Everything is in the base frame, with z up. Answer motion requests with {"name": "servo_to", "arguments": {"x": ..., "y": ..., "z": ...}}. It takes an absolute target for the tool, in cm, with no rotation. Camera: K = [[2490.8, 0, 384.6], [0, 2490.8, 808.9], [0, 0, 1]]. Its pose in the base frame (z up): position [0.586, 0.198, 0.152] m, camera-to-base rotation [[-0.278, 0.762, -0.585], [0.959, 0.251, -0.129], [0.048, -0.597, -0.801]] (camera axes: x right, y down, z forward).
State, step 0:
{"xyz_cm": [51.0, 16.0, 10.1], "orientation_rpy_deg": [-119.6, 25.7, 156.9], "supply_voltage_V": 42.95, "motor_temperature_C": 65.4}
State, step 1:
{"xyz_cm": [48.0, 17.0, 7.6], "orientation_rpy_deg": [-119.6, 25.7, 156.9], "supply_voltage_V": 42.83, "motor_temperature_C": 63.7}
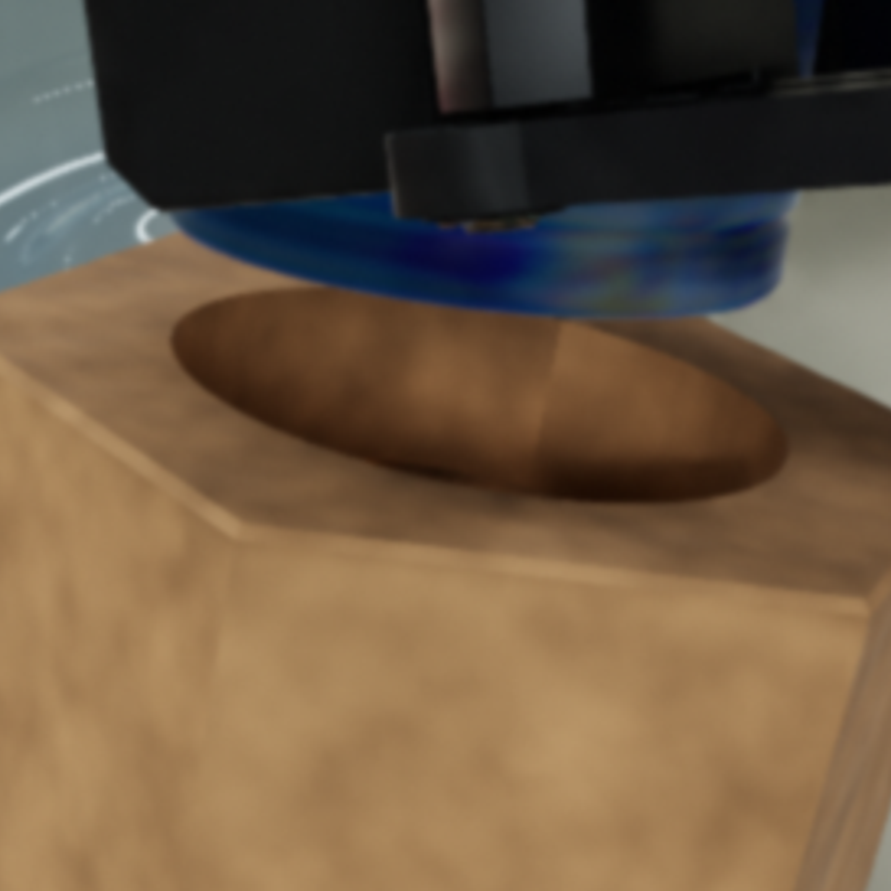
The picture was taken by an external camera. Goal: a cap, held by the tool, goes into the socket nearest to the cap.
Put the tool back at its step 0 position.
{"name": "servo_to", "arguments": {"x": 51.0, "y": 16.0, "z": 10.1}}
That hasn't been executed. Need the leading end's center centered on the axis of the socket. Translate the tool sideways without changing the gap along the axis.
{"name": "servo_to", "arguments": {"x": 48.0, "y": 17.2, "z": 7.6}}
